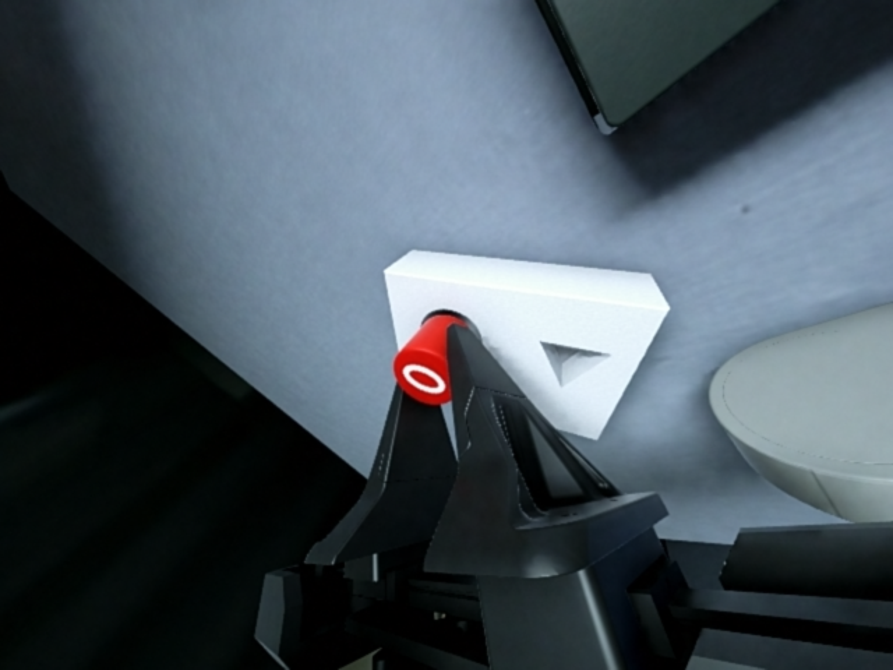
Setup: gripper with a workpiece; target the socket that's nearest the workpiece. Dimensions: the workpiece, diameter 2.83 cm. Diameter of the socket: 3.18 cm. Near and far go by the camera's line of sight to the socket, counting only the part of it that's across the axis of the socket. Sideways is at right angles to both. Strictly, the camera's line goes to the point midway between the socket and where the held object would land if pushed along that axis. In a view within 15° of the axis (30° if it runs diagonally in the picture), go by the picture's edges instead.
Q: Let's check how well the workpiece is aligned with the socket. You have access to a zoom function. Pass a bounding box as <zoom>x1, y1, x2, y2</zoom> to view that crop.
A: <zoom>390, 270, 530, 410</zoom>
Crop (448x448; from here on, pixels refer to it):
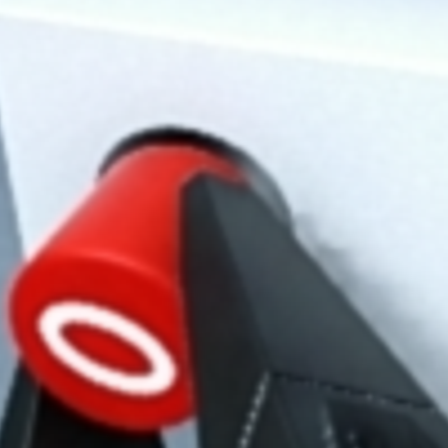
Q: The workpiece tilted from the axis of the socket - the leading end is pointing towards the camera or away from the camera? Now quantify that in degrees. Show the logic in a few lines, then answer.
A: If it were straight, the workpiece would be seen about 43° from end-on
It's seen about 38° from end-on
Its tail end leans 43 - 38 = 5° towards the camera, so its leading end points away from the camera
Answer: Away, 5 deg
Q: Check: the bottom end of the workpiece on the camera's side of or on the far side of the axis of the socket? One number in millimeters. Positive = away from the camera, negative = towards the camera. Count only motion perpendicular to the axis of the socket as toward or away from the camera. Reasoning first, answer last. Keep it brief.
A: Leading end at (186, 228), socket at (191, 217)
Gap along the axis ≈ 3.0 mm
Pushed straight in, it lands at (193, 216)
Its miss has a component of 1.9 px towards the camera
Scale that way ≈ 4.91 px/mm
Offset = 1.9 / 4.91 = 0.4 mm
Answer: -0.4
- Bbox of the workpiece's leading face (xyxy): [99, 142, 279, 305]
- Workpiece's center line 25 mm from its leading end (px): (117, 331)
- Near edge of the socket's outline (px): (234, 144)
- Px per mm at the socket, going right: 6.6
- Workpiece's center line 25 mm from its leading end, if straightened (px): (117, 343)
